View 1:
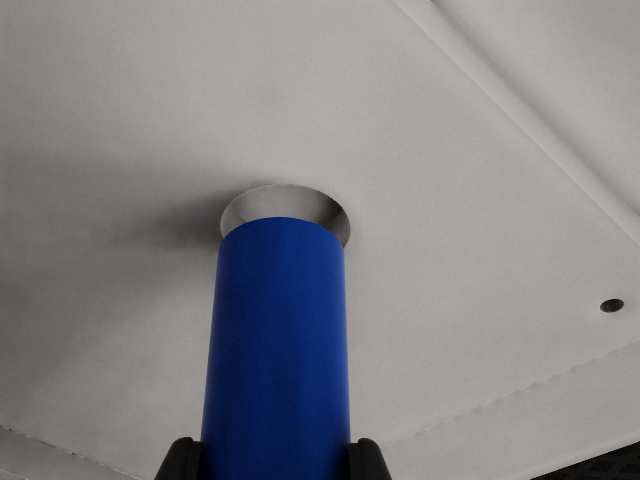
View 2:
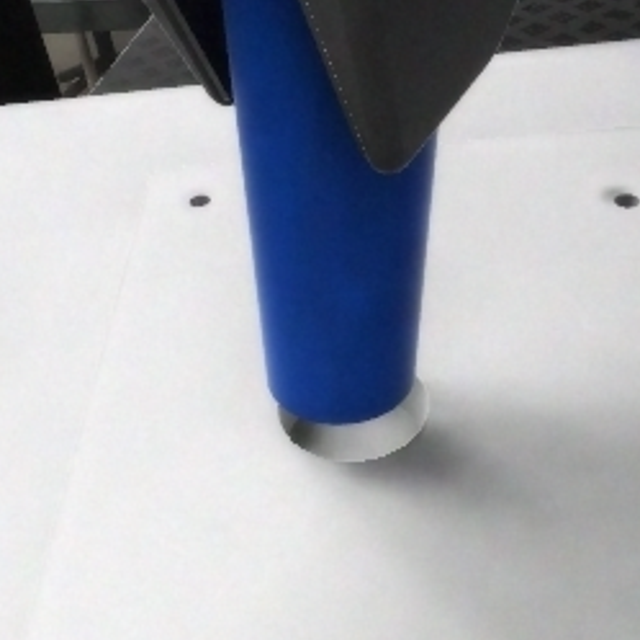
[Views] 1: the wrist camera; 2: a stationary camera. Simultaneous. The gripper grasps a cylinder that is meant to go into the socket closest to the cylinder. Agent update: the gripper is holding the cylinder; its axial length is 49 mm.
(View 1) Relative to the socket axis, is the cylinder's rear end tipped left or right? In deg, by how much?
Right, 1 degree

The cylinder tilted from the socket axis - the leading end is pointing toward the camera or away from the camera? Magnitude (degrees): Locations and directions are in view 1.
Toward, 3 degrees

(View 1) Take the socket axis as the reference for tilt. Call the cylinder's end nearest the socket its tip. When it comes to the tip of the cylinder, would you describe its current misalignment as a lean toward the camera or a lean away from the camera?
Toward

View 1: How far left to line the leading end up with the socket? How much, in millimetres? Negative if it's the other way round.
-0.3

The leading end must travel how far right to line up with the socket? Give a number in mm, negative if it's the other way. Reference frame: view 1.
+0.3

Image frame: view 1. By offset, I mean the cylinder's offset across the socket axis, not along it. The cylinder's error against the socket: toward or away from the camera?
Toward

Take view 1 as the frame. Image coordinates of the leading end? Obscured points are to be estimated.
(281, 254)

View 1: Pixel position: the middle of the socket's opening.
(285, 230)

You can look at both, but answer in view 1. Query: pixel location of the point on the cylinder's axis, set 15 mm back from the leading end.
(278, 359)

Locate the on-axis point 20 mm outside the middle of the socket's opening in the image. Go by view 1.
(279, 359)

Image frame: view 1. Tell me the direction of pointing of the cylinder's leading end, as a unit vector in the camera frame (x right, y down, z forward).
[-0.01, -0.78, 0.62]

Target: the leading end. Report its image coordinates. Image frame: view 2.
(340, 376)

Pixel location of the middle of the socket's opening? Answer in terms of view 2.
(352, 403)

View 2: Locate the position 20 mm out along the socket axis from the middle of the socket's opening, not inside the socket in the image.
(347, 249)

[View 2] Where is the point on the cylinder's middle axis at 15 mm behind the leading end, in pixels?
(338, 248)

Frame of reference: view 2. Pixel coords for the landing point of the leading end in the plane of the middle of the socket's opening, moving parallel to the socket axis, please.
(341, 413)

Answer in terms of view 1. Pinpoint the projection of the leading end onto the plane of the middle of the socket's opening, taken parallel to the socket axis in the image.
(283, 220)
